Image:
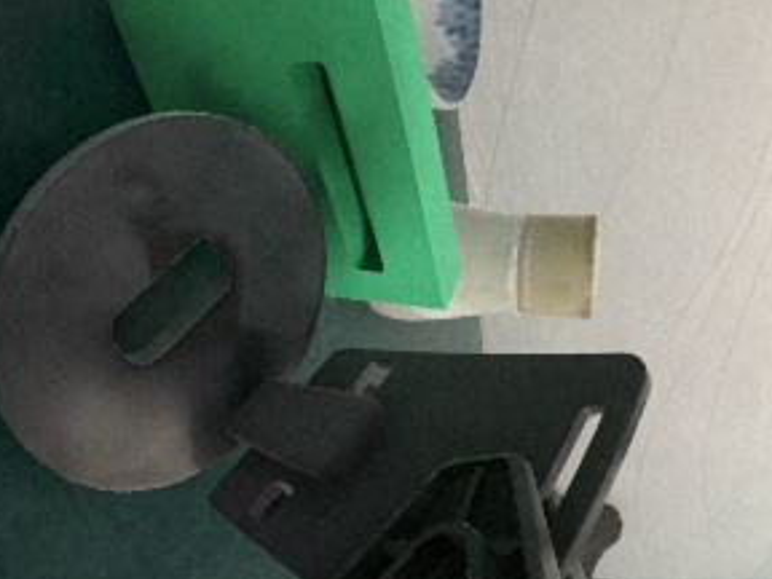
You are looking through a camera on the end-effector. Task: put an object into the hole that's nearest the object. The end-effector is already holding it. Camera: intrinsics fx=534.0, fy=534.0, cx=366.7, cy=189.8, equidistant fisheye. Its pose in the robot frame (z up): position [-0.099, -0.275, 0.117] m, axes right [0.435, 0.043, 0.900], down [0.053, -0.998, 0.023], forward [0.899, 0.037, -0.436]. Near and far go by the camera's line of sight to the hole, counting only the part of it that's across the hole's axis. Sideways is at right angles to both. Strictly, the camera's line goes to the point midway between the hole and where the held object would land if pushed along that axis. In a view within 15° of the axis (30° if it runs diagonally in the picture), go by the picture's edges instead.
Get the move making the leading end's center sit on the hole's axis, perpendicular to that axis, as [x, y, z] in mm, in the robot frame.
[-1.9, 2.4, 8.4]

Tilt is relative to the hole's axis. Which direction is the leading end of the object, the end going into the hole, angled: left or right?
right

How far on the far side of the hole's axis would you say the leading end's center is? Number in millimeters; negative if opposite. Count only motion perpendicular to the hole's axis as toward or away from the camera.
8

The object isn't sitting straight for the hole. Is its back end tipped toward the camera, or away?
Away

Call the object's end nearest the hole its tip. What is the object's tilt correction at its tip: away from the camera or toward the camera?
The tip needs 11° away from the camera.

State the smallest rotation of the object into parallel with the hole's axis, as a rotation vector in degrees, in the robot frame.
[-9, 11, -1]

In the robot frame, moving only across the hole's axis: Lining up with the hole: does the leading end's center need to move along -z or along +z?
+z

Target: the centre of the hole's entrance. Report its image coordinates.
(340, 179)

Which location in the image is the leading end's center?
(309, 196)

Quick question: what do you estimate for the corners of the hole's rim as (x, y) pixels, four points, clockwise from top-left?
(285, 64), (323, 60), (386, 273), (354, 269)

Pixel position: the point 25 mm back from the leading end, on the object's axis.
(240, 261)

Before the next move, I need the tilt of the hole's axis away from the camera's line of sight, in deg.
44

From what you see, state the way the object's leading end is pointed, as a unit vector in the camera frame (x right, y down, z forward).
[0.57, -0.58, 0.58]

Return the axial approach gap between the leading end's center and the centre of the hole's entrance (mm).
3

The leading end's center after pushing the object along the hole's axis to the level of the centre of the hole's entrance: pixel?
(314, 189)

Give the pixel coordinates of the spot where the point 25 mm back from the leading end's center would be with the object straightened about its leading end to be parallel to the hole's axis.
(259, 264)

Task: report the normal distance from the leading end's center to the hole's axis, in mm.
9
